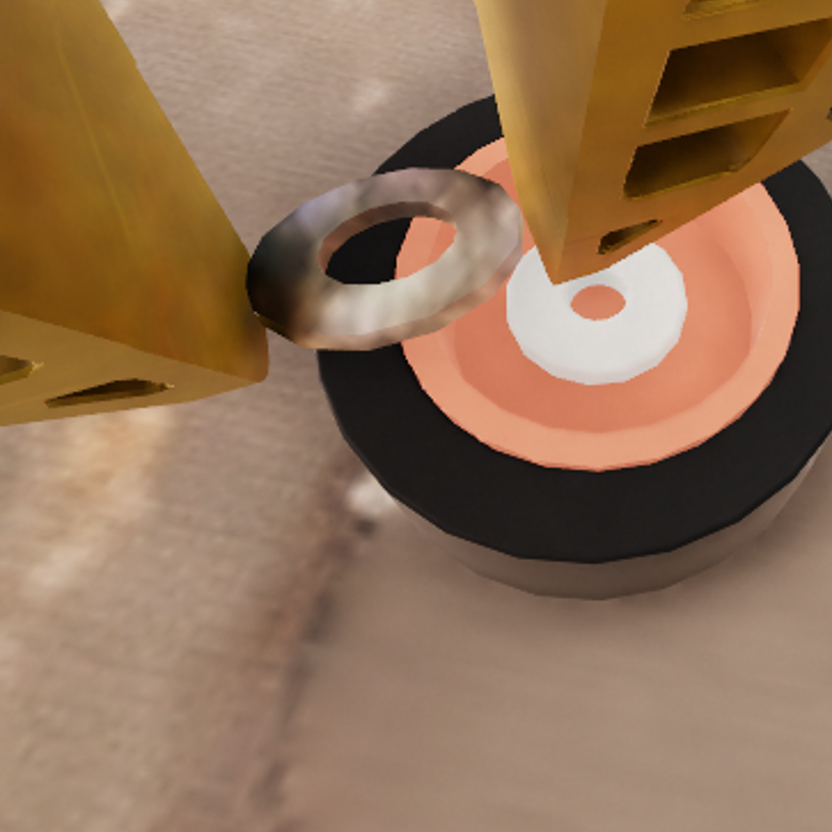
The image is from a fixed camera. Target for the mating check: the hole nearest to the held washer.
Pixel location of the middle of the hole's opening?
(603, 262)
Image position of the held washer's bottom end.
(395, 256)
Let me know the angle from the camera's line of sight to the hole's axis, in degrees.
36°
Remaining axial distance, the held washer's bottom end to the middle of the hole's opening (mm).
11.7 mm
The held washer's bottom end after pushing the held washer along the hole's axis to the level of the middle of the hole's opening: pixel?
(421, 315)
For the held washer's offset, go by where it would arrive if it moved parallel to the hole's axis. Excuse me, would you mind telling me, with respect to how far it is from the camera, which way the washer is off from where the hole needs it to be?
Too near the camera
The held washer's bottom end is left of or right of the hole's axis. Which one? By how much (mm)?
Left, 21.9 mm
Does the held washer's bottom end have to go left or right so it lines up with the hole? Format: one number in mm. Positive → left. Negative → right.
-21.9
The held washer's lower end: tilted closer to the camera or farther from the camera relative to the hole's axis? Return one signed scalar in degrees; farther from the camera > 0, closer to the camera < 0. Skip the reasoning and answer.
-15
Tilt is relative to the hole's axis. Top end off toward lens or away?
away
